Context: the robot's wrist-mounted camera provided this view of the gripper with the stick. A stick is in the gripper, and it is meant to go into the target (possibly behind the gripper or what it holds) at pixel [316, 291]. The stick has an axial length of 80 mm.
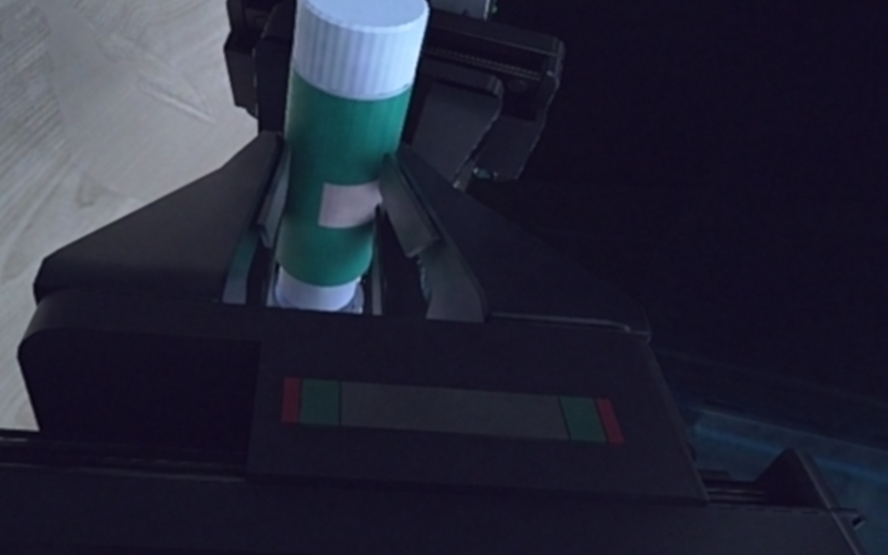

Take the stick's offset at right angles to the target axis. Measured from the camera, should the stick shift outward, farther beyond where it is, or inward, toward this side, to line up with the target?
Inward

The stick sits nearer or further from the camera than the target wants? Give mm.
Further, 1.8 mm.
